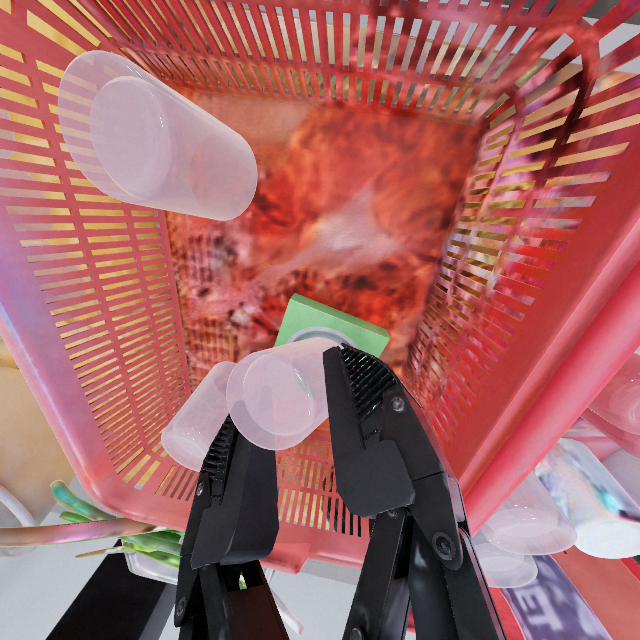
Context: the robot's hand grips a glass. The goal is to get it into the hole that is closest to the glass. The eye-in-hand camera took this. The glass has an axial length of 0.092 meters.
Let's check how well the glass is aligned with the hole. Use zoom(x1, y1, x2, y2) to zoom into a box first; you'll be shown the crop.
zoom(190, 290, 430, 530)
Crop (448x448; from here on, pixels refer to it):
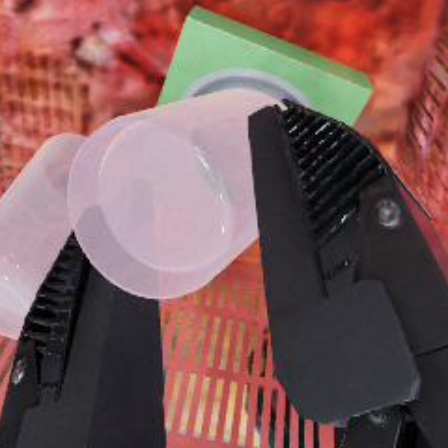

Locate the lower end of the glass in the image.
(246, 149)

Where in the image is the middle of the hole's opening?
(248, 130)

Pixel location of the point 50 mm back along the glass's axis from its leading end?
(202, 172)

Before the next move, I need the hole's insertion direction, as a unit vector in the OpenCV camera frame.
[0.11, -0.39, 0.91]

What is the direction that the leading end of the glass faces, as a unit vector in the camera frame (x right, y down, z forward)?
[0.34, 0.06, 0.94]

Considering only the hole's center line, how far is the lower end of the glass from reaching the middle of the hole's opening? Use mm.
16.8 mm

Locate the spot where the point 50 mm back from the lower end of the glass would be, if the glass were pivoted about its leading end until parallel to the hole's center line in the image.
(233, 231)

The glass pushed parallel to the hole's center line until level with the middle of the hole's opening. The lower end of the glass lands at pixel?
(250, 130)

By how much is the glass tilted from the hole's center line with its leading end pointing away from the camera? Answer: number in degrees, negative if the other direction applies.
24

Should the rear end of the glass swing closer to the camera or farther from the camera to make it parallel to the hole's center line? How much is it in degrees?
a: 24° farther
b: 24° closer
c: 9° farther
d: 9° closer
a

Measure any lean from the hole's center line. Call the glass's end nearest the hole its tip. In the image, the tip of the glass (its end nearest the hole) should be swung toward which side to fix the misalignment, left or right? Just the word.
left

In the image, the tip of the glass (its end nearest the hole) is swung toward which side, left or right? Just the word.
right
